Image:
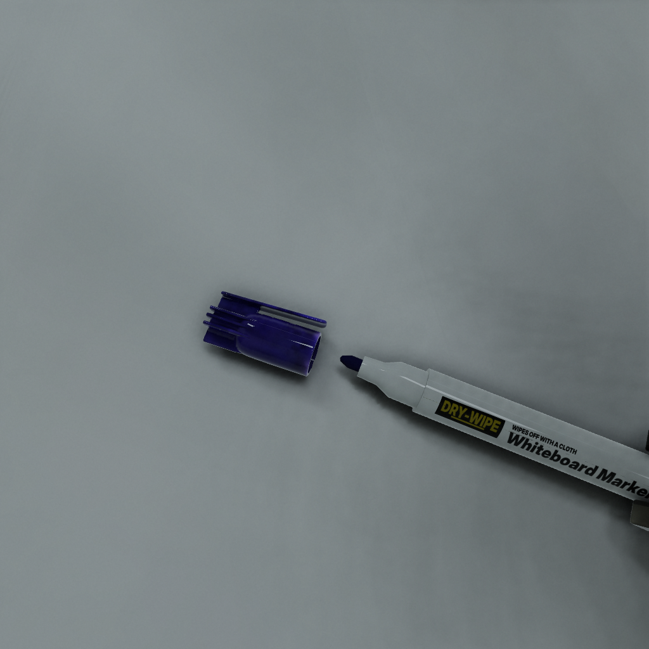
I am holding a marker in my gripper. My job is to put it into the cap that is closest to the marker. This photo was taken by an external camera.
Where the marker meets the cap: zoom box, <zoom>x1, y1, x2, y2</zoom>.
<zoom>270, 290, 420, 440</zoom>
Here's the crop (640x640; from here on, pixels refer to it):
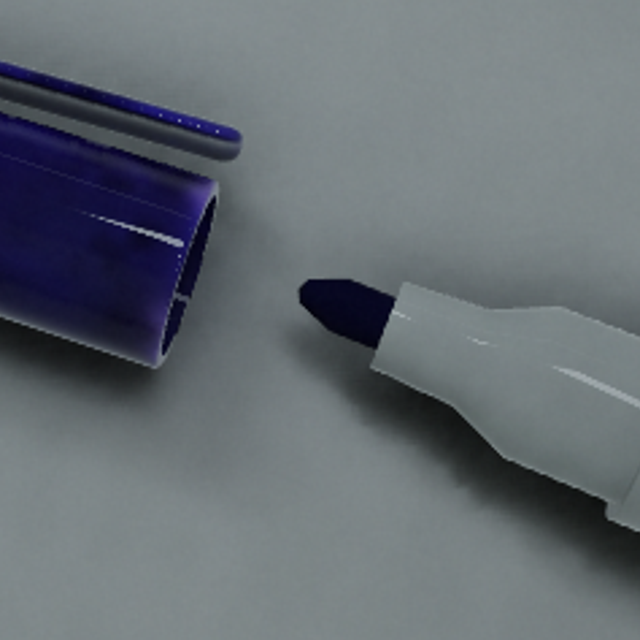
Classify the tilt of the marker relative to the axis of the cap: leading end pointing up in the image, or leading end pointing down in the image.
Up
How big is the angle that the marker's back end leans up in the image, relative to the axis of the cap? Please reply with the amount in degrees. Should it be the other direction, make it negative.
-3.5
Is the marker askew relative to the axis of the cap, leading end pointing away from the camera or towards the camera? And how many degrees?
Away, 1.1°
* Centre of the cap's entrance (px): (188, 275)
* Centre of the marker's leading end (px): (298, 288)
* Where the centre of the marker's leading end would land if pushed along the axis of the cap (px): (195, 254)
